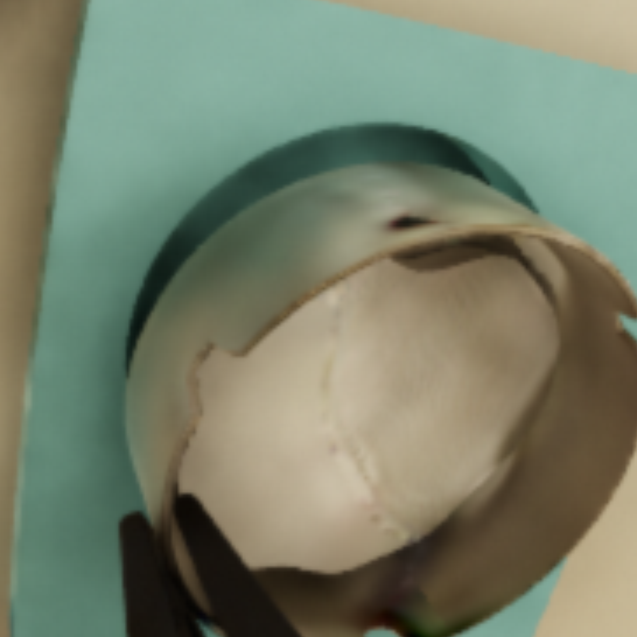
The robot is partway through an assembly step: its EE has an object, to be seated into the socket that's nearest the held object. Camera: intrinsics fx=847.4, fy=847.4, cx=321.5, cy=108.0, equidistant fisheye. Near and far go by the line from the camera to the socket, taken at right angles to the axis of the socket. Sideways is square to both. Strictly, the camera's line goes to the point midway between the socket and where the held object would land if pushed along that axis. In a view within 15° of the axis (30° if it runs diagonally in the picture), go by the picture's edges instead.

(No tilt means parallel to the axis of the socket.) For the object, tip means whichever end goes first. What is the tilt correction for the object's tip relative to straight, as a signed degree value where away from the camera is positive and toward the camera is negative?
+5°

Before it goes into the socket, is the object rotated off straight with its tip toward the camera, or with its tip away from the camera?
It's rotated with its tip toward the camera.

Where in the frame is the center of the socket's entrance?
(361, 353)

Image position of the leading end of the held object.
(356, 380)

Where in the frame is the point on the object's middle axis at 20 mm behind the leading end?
(407, 443)

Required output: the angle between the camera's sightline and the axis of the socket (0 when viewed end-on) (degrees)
34

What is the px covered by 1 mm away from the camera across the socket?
4.6

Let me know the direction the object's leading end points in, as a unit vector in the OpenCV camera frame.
[-0.36, -0.23, 0.90]

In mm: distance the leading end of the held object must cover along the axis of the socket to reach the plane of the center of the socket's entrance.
5.0 mm

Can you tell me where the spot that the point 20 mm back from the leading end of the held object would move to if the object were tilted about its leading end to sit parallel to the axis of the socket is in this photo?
(402, 438)

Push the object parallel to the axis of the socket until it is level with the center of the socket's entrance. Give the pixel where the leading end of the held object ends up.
(346, 368)
